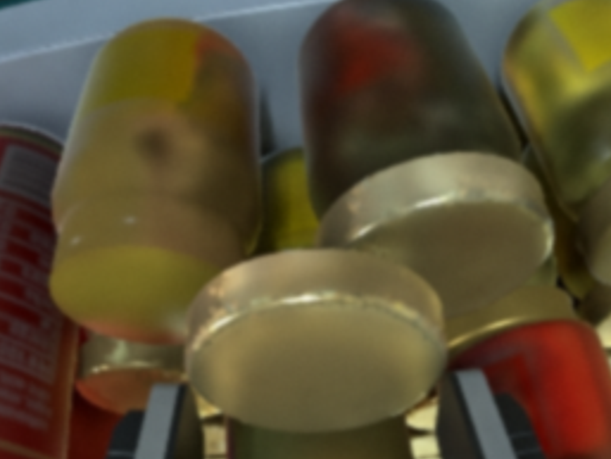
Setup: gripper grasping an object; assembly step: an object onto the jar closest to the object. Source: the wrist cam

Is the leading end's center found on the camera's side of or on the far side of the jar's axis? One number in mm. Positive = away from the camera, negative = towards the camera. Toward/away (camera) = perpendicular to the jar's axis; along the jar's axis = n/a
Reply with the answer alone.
-6

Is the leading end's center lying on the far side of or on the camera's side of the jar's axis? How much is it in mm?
Camera's side, 6 mm

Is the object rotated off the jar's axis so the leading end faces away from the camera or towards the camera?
Away

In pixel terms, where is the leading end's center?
(315, 334)

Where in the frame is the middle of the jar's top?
(148, 303)

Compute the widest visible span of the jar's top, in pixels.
200 px

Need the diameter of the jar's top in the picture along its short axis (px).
97 px

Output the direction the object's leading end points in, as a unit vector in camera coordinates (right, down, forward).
[-0.08, -0.57, 0.81]

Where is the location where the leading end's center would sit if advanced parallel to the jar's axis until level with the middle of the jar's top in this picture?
(310, 290)

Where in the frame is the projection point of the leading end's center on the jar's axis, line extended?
(145, 347)
